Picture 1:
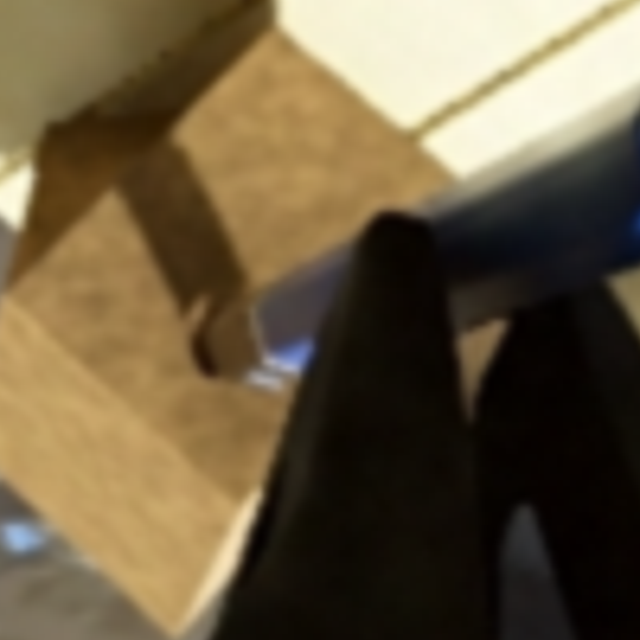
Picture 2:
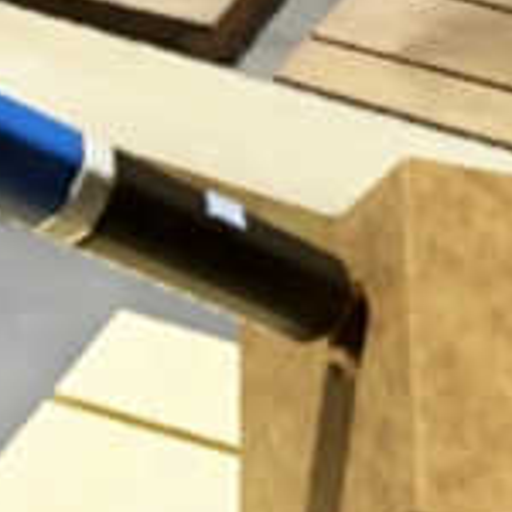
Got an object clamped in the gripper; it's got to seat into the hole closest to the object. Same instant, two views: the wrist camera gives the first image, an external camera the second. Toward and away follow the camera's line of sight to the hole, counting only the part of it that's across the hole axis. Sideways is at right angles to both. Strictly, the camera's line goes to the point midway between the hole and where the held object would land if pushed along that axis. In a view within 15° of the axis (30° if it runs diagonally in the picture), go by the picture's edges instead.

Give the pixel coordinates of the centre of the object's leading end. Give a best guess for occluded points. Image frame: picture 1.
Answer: (246, 345)
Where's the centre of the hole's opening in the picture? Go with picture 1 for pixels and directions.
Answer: (230, 335)
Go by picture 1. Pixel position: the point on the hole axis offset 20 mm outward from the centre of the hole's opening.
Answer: (269, 243)
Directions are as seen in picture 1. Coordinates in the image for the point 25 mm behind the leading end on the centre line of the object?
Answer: (301, 322)
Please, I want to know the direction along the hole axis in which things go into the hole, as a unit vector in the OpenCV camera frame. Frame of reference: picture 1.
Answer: [-0.16, 0.58, 0.80]
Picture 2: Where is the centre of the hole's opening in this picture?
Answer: (347, 330)
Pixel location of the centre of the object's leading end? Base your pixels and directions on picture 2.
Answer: (336, 308)
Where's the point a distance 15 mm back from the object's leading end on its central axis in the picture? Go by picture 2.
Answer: (182, 237)
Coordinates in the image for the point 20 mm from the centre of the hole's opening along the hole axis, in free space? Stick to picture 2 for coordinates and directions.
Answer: (110, 304)
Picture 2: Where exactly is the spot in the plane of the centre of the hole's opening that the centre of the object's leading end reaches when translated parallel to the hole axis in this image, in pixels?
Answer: (347, 309)
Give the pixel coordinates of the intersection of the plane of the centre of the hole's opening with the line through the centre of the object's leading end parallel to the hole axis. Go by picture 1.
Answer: (244, 350)
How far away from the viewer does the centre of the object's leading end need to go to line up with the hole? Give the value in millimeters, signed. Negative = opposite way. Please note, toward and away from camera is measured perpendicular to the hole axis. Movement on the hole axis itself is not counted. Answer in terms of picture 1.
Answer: +0.7
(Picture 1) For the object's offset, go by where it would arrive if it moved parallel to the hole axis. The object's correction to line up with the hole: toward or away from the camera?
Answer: Away
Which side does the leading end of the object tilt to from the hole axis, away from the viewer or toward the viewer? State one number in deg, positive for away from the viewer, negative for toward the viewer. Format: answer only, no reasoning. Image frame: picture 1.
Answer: +16
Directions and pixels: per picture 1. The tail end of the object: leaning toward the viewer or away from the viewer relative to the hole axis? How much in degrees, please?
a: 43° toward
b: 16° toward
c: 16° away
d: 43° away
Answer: b
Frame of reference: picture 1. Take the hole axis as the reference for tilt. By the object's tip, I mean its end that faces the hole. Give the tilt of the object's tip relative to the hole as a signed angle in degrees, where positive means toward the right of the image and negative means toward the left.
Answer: -7°
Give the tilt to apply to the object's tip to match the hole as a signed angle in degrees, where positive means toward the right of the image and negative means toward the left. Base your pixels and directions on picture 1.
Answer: +7°
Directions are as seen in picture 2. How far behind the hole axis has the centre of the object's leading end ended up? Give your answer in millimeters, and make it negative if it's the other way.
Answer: +0.4
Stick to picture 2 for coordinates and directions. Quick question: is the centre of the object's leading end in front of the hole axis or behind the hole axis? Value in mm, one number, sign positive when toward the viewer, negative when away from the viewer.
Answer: -0.4
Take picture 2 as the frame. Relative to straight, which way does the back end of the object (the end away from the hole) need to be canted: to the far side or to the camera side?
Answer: Far side
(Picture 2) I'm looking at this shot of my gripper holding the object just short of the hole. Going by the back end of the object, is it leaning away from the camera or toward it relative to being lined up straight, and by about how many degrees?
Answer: Toward the camera, 8°
